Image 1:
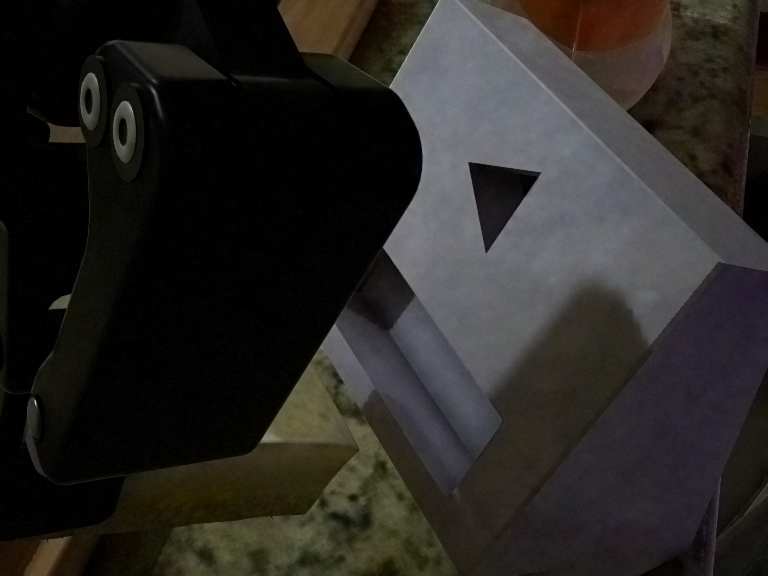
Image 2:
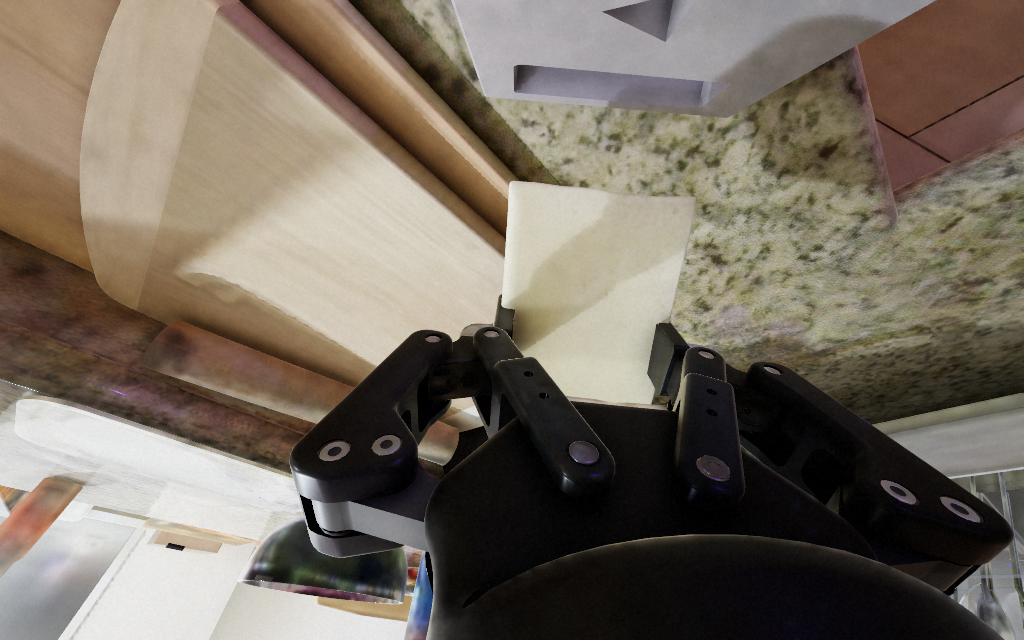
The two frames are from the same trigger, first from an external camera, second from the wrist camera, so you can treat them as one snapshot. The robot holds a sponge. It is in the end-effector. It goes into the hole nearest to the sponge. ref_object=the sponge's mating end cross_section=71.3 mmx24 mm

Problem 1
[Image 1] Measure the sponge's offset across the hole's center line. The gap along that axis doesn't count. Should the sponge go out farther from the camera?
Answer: No

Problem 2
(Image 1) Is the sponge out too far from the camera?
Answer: Yes

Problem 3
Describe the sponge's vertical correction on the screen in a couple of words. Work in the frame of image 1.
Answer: Move it up

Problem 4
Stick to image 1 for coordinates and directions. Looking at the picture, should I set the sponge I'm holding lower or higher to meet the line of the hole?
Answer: higher
